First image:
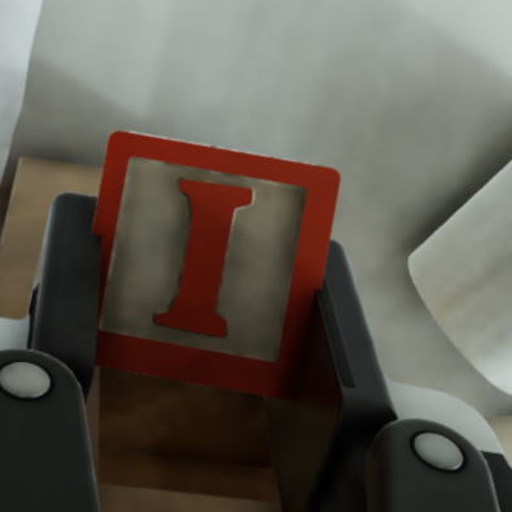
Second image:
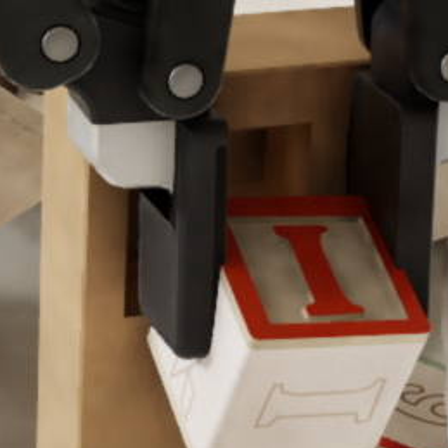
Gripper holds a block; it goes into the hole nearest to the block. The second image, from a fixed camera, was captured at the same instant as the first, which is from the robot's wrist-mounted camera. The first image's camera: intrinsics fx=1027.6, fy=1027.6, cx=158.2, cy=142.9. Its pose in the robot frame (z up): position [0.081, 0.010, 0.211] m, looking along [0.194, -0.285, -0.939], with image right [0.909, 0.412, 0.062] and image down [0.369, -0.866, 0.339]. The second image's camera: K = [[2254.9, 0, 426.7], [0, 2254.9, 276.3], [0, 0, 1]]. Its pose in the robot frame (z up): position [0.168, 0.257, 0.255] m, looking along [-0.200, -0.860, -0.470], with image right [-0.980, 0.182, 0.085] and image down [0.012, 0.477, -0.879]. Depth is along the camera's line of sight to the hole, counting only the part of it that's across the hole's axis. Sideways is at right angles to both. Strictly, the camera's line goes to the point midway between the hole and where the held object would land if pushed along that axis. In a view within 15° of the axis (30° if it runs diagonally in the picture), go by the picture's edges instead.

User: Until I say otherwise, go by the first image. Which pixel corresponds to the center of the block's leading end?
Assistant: (182, 355)

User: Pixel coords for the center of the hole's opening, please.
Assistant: (207, 421)

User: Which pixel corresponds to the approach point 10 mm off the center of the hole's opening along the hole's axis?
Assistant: (221, 358)

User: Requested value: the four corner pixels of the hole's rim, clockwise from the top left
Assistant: (99, 348), (294, 373), (337, 509), (98, 483)

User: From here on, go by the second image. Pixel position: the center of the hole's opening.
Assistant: (217, 220)

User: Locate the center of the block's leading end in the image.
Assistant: (255, 265)

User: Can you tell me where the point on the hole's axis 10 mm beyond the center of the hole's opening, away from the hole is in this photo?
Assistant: (240, 248)

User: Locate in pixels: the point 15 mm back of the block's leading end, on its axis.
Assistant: (285, 335)

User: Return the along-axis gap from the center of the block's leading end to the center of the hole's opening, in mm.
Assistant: 6.6

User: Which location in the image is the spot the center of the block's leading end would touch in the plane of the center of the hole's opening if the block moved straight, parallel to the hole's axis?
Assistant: (240, 246)

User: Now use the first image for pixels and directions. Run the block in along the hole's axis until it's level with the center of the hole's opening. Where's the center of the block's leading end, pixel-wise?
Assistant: (174, 396)

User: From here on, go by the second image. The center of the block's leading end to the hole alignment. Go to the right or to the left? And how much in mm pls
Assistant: 0.2 mm left

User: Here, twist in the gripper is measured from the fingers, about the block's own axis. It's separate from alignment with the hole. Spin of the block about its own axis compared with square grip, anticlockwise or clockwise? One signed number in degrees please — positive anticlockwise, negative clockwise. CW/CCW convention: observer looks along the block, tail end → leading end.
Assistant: -7

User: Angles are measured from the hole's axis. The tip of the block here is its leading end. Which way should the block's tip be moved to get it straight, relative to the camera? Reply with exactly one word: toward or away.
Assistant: away

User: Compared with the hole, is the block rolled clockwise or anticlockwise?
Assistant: clockwise

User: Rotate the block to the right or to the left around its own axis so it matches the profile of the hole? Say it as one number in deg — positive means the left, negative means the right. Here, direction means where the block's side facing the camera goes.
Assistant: 6

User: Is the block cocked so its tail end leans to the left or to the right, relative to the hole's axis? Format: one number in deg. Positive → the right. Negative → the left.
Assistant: -12

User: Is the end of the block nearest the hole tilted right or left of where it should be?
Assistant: right

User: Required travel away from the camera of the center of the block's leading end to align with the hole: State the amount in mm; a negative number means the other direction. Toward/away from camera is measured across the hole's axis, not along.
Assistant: -6.8

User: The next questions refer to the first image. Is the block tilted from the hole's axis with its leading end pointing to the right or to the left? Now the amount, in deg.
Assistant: 2° right
